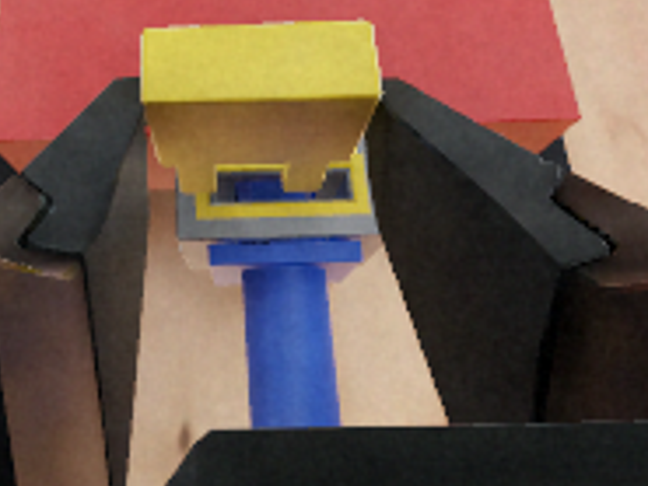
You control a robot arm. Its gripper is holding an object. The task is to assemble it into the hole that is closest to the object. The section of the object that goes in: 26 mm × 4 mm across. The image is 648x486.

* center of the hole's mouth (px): (279, 185)

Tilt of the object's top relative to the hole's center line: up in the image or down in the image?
up

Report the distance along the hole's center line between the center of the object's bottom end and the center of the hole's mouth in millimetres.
Unclear when looking along the axis: probably 0 to 11 mm. A look from the side would settle it.
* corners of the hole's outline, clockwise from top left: (208, 171), (350, 166), (354, 200), (209, 204)

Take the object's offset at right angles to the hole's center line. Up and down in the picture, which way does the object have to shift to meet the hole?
Up

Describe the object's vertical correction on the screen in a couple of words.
Move it up
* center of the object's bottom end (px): (249, 187)
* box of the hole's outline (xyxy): [208, 166, 354, 204]
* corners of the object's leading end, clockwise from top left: (186, 182), (312, 179), (313, 192), (186, 195)

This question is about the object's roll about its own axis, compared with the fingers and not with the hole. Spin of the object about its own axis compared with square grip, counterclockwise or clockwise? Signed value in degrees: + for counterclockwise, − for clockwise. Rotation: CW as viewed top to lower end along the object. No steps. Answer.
-1
